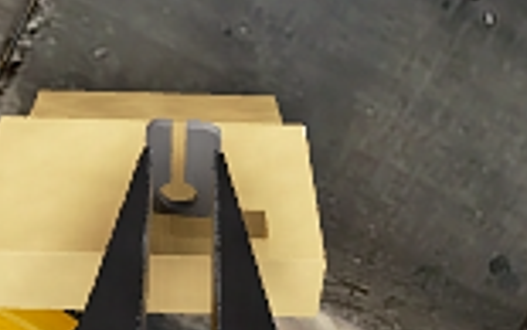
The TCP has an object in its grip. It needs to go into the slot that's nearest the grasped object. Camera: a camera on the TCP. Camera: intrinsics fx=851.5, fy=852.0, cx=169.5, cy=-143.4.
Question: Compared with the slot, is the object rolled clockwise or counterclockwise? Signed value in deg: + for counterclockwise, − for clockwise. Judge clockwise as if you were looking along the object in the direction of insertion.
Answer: -4

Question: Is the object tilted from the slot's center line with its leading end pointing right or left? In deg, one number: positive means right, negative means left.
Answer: 1

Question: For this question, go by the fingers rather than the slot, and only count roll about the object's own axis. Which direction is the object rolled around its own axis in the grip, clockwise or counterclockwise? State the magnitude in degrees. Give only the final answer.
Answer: 3° clockwise

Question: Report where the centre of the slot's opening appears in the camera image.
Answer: (218, 223)

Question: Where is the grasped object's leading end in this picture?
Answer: (182, 212)

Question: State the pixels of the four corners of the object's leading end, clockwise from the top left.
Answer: (148, 206), (217, 211), (216, 219), (147, 214)

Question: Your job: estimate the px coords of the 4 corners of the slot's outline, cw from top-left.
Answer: (170, 207), (265, 210), (268, 239), (169, 236)

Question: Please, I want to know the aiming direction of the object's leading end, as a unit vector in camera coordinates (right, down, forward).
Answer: [0.00, 0.88, 0.48]

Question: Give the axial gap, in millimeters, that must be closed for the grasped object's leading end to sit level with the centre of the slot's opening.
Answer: 1.2 mm

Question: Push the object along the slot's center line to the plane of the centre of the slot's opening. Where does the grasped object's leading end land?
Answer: (182, 218)
